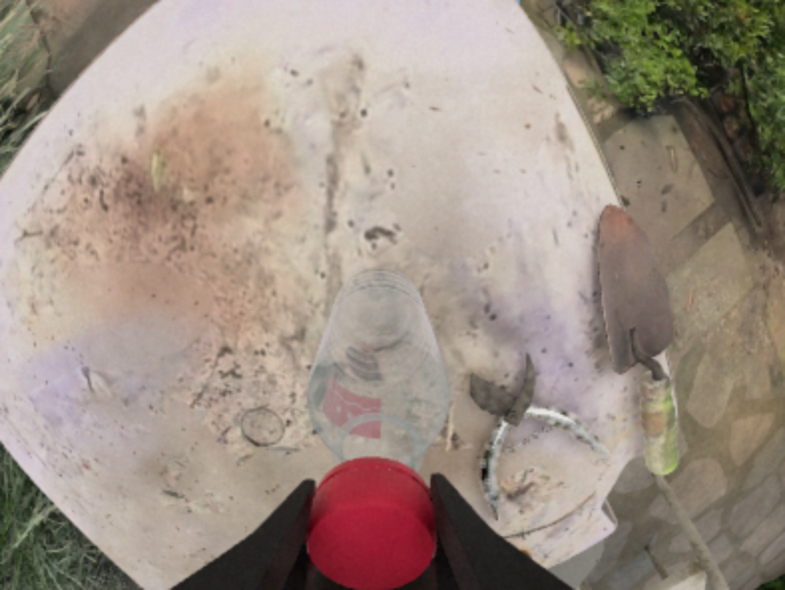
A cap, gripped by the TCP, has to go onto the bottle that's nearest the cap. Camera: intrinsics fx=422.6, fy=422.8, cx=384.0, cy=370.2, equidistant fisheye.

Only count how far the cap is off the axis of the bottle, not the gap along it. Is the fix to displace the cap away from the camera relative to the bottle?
Yes
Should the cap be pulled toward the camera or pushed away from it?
pushed
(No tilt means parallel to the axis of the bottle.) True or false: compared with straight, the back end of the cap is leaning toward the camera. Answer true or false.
true
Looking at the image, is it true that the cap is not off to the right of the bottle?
Yes
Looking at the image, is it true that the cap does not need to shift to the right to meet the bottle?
No
